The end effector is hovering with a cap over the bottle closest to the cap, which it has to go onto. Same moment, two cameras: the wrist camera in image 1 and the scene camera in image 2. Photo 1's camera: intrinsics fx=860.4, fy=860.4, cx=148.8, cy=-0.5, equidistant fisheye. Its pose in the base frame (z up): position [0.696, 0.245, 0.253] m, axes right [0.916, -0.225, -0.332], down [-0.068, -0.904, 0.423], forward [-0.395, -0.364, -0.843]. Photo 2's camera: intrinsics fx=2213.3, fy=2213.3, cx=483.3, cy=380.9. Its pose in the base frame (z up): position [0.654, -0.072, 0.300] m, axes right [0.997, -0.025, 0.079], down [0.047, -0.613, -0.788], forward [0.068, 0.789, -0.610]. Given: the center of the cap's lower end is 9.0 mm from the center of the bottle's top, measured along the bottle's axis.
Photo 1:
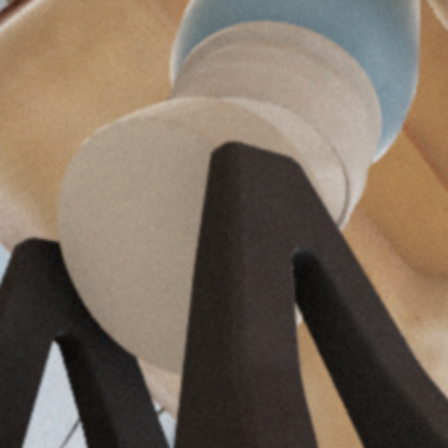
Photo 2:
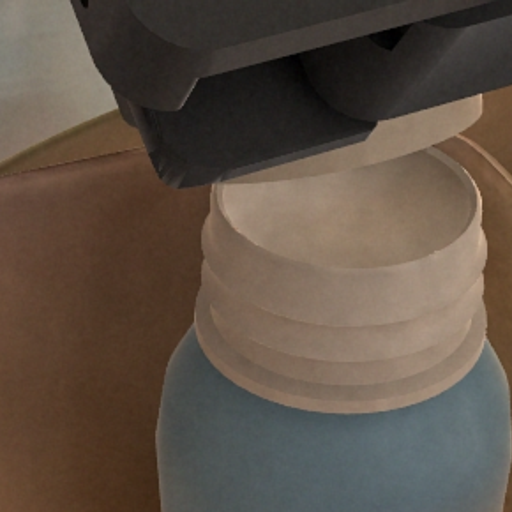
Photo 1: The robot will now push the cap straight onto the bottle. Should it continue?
No. Tilt the cap's rear end 20° right and 10° away from the camera, pivoting on its leading end. Shift the cap 2.8 mm right and 2.4 mm towards the camera. Then push it straight on.
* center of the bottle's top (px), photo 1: [248, 184]
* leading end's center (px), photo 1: [212, 223]
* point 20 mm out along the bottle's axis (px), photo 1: [214, 266]
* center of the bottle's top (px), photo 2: [347, 193]
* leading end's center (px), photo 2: [321, 135]
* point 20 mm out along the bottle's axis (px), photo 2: [354, 56]
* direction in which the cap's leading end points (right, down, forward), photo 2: [0.16, 0.93, 0.34]
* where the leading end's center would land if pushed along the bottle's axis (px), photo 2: [319, 196]
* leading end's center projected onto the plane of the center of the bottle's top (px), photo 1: [228, 188]

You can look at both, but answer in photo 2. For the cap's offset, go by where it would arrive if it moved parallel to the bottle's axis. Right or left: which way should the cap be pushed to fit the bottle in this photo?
It should be pushed to the right.

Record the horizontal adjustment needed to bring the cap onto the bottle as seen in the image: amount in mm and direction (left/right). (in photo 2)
3.6 mm right
